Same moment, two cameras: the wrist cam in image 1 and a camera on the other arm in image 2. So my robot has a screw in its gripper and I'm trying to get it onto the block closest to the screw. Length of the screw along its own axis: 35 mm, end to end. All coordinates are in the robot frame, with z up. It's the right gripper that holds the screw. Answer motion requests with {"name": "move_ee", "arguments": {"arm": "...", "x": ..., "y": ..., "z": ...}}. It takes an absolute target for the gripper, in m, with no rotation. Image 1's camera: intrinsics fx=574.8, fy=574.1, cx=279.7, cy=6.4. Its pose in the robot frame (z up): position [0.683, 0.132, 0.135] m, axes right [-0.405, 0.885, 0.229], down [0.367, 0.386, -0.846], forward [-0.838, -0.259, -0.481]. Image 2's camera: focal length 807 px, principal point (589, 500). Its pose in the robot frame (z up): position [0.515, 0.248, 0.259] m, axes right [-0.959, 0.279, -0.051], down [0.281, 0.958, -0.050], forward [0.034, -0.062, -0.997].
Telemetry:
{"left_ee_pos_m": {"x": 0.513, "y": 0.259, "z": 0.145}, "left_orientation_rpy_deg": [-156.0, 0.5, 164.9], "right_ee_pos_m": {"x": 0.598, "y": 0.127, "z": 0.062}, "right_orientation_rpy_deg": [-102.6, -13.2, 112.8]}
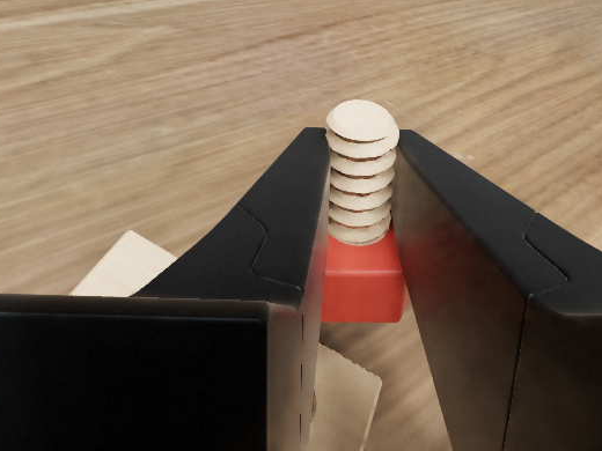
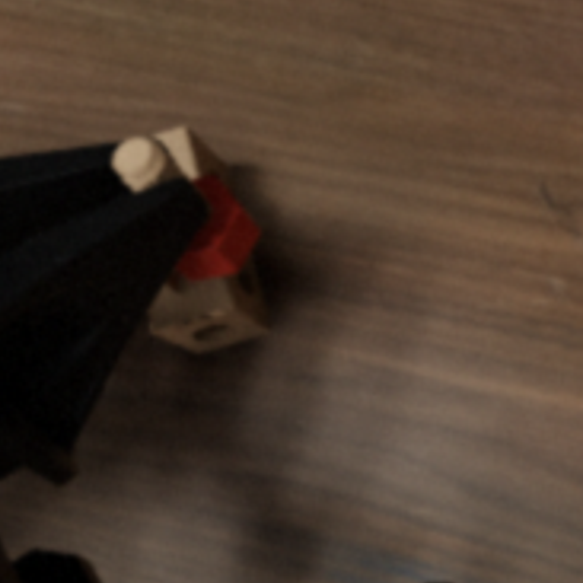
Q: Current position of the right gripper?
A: {"x": 0.598, "y": 0.127, "z": 0.062}
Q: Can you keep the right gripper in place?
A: {"name": "move_ee", "arguments": {"arm": "right", "x": 0.598, "y": 0.127, "z": 0.062}}
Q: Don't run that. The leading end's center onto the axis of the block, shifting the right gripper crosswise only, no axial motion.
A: {"name": "move_ee", "arguments": {"arm": "right", "x": 0.617, "y": 0.111, "z": 0.062}}
